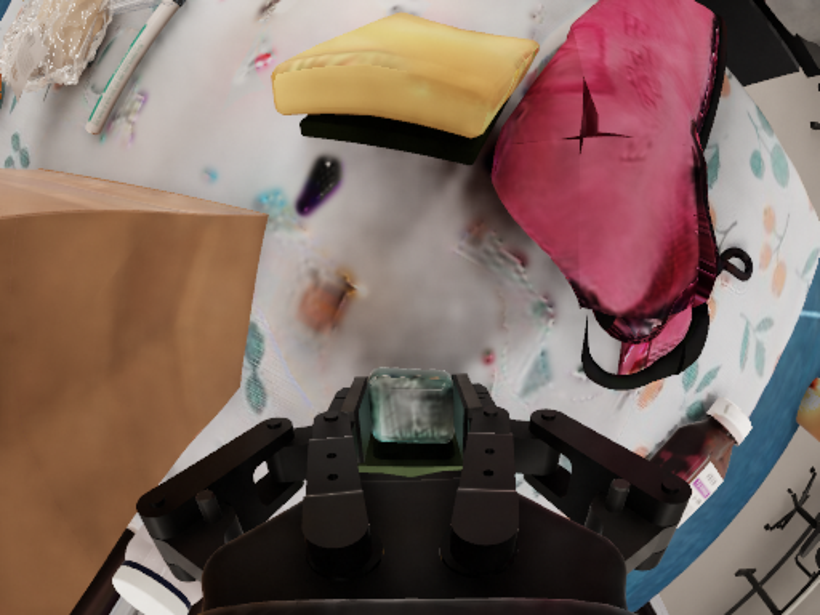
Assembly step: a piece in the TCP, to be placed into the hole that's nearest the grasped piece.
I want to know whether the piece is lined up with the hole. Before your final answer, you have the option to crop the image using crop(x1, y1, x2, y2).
crop(340, 330, 520, 510)
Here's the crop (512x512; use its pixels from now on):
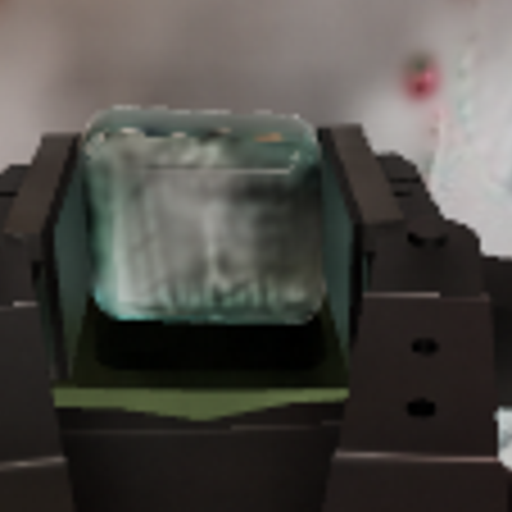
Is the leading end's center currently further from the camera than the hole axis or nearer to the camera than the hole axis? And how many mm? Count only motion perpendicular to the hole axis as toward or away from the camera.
Further, 0.1 mm
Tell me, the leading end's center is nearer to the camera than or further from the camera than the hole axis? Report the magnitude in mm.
Further, 0.1 mm
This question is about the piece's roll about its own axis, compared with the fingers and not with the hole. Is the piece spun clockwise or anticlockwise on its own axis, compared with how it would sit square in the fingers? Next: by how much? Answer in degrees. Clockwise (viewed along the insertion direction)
Clockwise, 1°
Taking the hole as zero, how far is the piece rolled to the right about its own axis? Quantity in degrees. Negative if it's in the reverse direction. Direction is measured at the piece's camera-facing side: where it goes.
-2
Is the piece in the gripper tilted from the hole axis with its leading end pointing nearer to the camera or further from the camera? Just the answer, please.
Nearer
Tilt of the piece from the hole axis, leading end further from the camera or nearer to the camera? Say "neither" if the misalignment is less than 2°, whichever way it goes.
Nearer
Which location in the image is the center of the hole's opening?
(209, 337)
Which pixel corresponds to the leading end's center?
(207, 306)
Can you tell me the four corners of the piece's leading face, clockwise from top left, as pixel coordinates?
(109, 282), (308, 288), (314, 330), (99, 323)
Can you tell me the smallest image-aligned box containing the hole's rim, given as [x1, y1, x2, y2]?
[91, 305, 326, 371]
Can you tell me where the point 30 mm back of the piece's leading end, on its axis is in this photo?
(213, 130)
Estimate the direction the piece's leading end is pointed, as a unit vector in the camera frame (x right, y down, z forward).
[-0.02, 0.99, 0.15]
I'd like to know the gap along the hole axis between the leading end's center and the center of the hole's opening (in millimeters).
6.1 mm
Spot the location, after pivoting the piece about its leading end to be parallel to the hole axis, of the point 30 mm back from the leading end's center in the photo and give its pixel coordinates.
(211, 137)
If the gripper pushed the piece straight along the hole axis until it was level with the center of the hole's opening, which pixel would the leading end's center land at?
(207, 337)
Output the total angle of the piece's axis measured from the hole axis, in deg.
5°
